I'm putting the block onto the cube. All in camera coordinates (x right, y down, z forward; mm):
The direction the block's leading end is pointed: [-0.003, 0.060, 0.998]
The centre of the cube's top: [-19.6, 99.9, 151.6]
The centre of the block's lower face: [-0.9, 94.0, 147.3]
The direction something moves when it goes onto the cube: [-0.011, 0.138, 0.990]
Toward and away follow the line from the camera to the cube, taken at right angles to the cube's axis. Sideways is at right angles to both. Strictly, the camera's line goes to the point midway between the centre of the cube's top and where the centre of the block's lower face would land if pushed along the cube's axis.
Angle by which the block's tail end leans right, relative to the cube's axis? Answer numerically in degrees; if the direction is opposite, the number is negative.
0

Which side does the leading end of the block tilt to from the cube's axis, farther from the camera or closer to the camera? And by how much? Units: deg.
5° closer

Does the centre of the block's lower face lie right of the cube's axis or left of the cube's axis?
Right

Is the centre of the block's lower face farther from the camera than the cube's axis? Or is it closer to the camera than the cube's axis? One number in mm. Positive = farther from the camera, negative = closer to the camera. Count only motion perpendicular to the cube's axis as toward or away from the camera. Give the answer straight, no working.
-7.3
